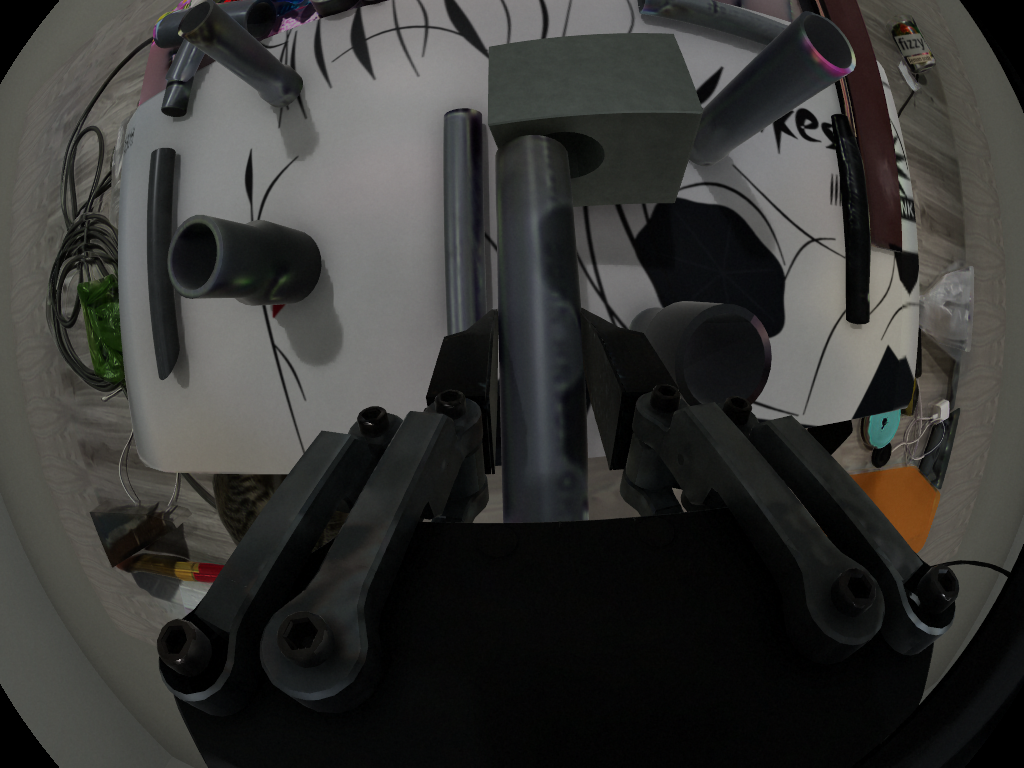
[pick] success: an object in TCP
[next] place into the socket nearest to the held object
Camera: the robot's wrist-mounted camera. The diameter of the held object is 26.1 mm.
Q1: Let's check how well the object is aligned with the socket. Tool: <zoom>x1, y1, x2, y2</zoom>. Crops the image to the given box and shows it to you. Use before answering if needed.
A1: <zoom>210, 0, 660, 450</zoom>
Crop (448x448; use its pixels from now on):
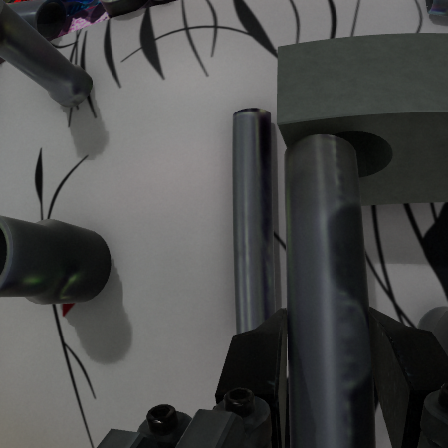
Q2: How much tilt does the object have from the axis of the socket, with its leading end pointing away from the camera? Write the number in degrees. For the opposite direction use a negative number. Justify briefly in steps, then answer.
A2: If it were straight, the object would be seen about 53° from end-on
It's seen about 52° from end-on
Its rear end leans 53 - 52 = 1° nearer to the camera, so its leading end points further from the camera
So: 1
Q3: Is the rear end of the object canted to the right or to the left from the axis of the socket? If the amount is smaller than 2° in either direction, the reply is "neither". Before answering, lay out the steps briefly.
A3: Leading end at (320, 156)
50 mm back along its center line: (326, 281)
If it were straight, that would be at (326, 283)
The difference has a component of 1.1 px to the right
At about 3.14 px/mm, that's 1.1 / 3.14 = 0.4 mm
Its rear end leans asin(0.4 / 50) = 0° that way
So: neither
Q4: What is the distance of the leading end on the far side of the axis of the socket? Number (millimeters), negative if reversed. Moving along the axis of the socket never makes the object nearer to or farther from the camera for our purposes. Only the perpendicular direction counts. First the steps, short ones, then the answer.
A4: Leading end at (320, 156), socket at (351, 156)
Gap along the axis ≈ 2.6 mm
Pushed straight in, it lands at (319, 151)
Its miss has a component of 7.2 px nearer to the camera
Scale that way ≈ 1.55 px/mm
Offset = 7.2 / 1.55 = 4.6 mm
So: -4.6
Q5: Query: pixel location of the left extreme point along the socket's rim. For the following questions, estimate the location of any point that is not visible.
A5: (310, 159)
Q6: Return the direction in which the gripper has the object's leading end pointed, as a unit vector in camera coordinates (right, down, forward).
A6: [-0.03, -0.99, 0.11]
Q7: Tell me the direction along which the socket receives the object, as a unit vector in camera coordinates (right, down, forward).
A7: [-0.02, -1.00, 0.09]
